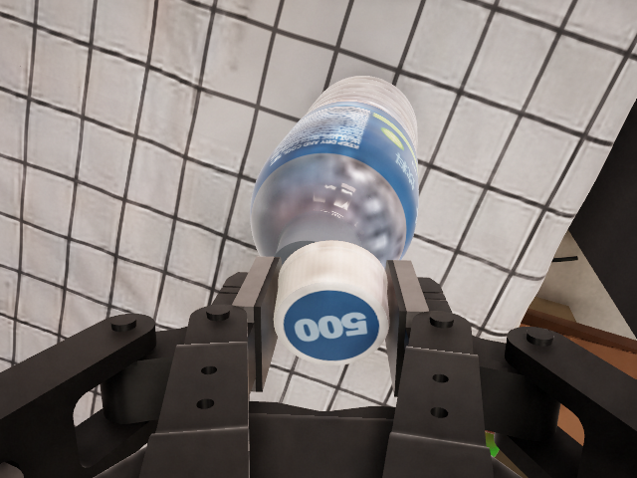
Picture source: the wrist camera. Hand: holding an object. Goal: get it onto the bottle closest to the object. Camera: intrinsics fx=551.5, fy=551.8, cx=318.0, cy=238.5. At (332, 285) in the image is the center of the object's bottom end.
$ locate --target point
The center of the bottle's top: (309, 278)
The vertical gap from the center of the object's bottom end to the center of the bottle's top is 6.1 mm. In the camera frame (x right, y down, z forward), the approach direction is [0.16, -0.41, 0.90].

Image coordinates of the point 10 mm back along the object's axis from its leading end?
(331, 308)
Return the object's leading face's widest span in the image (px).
110 px
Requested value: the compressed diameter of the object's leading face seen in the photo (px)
85 px
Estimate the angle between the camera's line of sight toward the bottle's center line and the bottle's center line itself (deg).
30 deg
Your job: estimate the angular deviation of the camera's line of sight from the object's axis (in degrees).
39 deg
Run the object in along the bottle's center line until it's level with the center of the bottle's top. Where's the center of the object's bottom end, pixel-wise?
(335, 275)
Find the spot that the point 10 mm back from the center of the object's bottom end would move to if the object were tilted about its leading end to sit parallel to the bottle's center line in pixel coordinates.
(327, 303)
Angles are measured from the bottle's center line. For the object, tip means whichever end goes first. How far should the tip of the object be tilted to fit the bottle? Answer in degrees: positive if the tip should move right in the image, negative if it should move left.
+9°
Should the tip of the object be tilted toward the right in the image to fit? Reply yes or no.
yes
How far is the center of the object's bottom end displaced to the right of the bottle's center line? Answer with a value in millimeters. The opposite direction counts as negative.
6.9
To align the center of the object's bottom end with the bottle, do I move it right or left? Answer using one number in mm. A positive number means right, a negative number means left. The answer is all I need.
-6.9
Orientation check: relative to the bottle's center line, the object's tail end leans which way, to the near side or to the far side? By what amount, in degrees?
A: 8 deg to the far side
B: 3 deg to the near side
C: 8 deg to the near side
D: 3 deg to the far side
A
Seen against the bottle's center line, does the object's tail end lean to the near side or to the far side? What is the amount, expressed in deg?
far side, 8 deg
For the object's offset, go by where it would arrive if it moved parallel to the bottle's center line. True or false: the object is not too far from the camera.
True
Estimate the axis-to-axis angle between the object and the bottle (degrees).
12 deg
